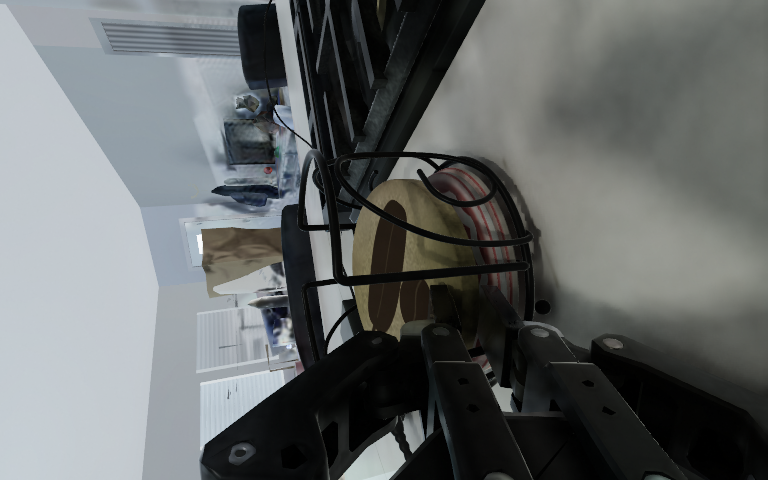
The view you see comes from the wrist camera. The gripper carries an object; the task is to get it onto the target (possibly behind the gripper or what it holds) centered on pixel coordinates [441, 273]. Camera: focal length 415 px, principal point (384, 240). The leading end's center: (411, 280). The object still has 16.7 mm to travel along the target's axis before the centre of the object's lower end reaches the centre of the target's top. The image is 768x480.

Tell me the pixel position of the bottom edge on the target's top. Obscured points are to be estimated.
(456, 375)

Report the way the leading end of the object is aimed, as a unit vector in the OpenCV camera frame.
[0.87, -0.07, 0.48]

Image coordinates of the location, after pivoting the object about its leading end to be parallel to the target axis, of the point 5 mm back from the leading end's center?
(402, 281)

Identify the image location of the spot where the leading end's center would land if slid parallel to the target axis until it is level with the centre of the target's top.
(441, 276)

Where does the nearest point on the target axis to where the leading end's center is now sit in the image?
(411, 277)

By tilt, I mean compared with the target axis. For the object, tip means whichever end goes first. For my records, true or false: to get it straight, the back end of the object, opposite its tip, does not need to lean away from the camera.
False

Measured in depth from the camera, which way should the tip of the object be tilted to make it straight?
Toward the camera
